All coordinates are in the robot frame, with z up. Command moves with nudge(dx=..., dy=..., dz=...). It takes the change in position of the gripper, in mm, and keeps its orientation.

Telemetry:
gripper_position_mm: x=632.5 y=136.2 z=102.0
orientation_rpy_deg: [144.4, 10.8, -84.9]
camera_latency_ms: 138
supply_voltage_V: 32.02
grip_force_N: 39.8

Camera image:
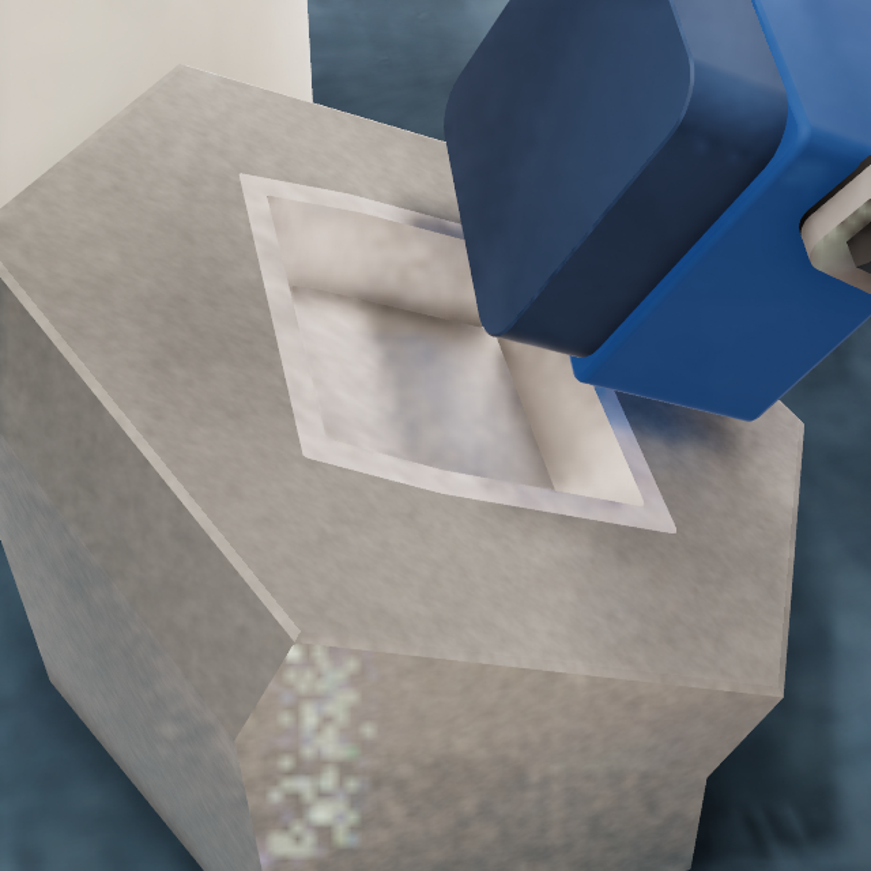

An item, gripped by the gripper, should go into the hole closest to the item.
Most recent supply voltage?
32.02 V
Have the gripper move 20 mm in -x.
nudge(dx=-20.0, dy=0.0, dz=0.0)
